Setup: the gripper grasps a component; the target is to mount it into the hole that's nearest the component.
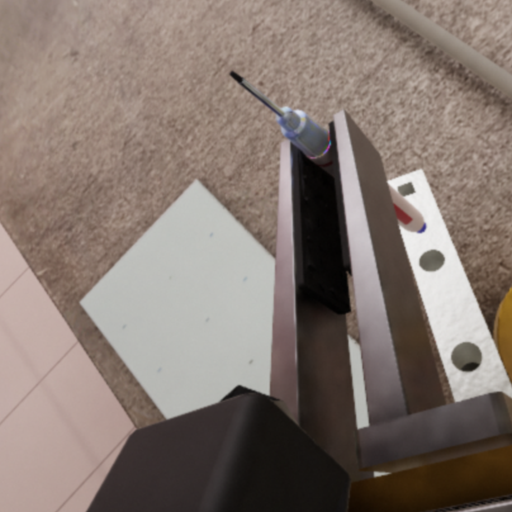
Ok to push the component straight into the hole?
No. Swing the component's tail end 14° to the right and 16° away from the viewer, pivoting on its leading end. Then slide it straight in.
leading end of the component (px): (420, 227)
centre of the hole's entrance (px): (431, 260)
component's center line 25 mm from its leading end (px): (400, 211)
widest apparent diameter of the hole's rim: 26 px
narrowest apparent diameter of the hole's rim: 22 px
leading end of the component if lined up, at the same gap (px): (420, 227)
